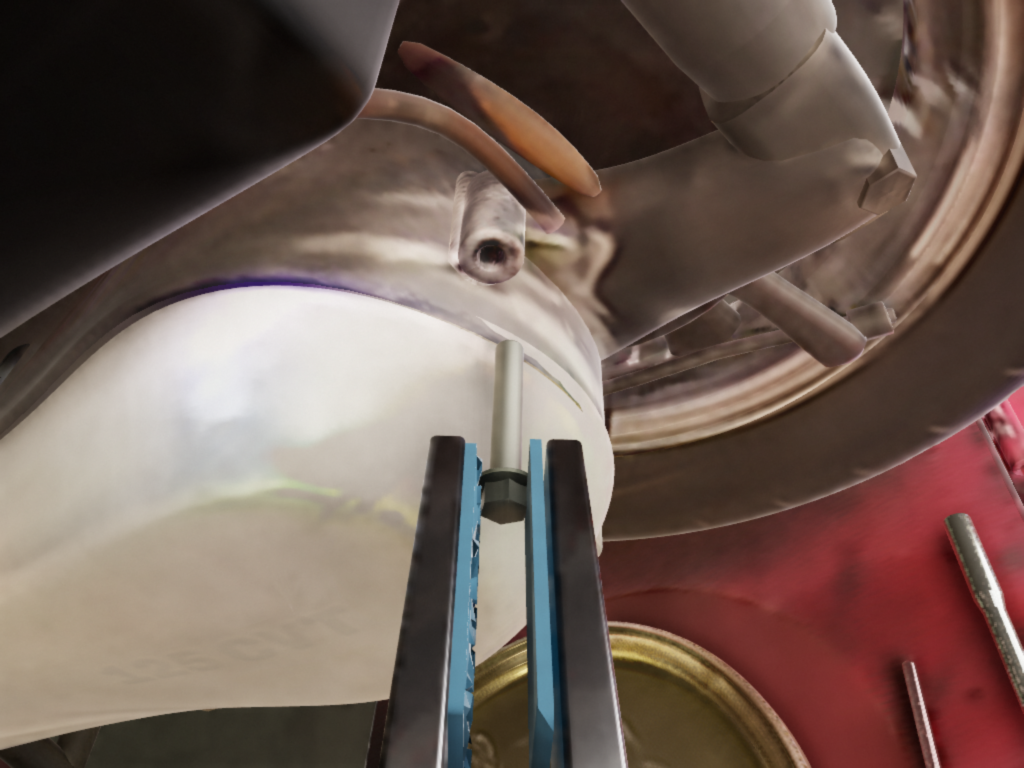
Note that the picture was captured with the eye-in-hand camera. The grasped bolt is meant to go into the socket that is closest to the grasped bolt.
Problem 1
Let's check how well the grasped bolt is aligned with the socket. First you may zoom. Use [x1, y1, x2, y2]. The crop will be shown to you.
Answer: [380, 210, 690, 520]
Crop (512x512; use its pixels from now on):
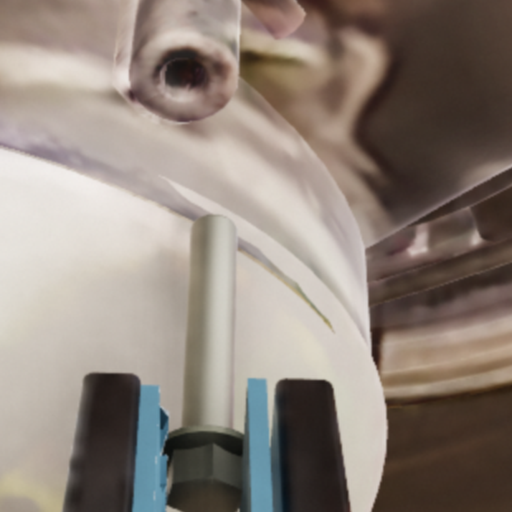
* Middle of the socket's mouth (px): [183, 79]
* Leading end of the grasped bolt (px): [214, 227]
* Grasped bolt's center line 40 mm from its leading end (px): [205, 501]
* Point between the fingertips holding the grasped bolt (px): [205, 447]
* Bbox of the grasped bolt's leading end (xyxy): [190, 211, 237, 242]
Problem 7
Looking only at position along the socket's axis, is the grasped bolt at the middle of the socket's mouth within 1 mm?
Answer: No
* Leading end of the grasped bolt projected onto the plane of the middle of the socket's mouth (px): [221, 121]
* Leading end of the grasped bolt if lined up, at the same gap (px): [171, 184]
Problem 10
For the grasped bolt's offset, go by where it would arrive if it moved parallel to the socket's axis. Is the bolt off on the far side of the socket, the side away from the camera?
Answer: Yes
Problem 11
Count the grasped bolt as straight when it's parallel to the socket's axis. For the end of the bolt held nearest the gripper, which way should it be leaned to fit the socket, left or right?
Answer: left
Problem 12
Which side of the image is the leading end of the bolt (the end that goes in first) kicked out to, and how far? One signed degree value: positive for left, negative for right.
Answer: 2°
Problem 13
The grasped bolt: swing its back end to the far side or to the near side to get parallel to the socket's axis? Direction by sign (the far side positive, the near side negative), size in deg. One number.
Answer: -7
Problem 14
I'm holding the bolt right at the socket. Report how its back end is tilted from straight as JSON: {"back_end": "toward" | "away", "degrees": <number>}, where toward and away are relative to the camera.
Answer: {"back_end": "away", "degrees": 7}
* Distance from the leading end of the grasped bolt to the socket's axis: 8.6 mm
